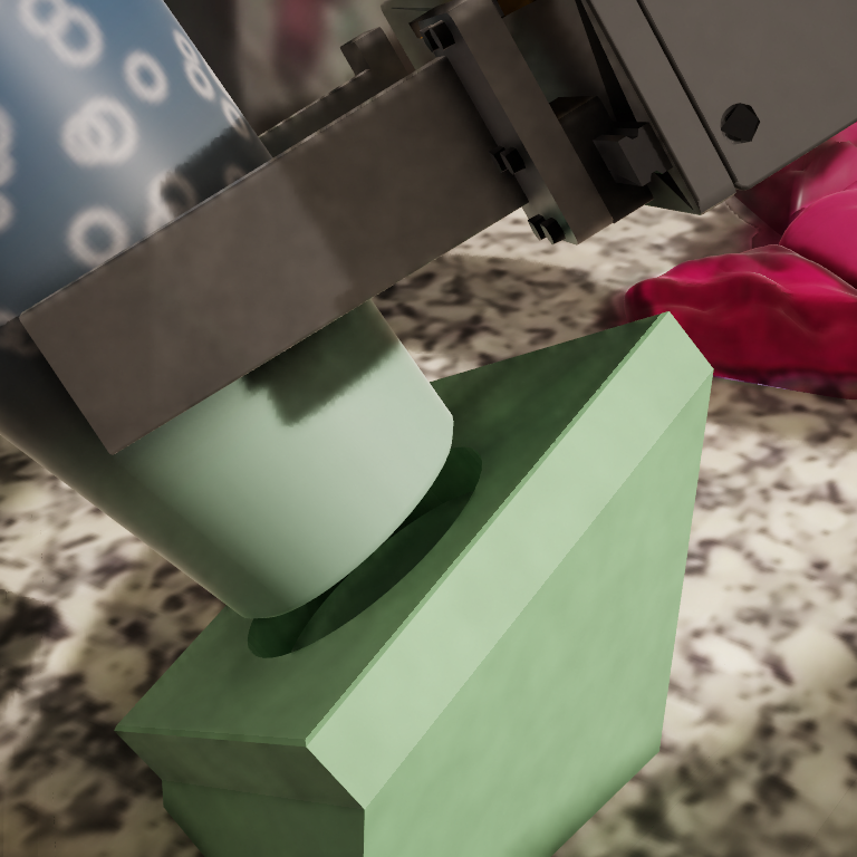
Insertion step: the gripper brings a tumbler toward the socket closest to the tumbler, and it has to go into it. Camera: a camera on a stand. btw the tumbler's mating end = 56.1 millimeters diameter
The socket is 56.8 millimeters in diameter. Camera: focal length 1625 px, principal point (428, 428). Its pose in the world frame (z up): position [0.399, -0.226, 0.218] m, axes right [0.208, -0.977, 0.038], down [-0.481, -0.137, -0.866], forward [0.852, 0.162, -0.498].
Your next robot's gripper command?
Tilt the tumbler's back end 3° to the right, pivoting on its leading end. Shift the tumbler 2.0 mm to the left and 2.8 mm further from the camera. Then slide it straight in.

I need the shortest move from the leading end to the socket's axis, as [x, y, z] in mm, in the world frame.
[1.3, 2.4, -2.1]

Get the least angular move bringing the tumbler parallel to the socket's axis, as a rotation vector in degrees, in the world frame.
[2, 1, -1]

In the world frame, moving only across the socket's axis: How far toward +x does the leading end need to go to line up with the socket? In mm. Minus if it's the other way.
1.3
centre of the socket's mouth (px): (363, 548)
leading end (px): (350, 517)
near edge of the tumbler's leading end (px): (379, 550)
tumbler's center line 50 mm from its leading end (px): (163, 323)
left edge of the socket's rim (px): (248, 649)
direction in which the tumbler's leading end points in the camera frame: [0.65, 0.71, 0.28]
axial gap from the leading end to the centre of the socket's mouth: 7.1 mm
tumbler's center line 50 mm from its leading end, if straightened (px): (172, 314)
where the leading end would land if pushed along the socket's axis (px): (374, 544)
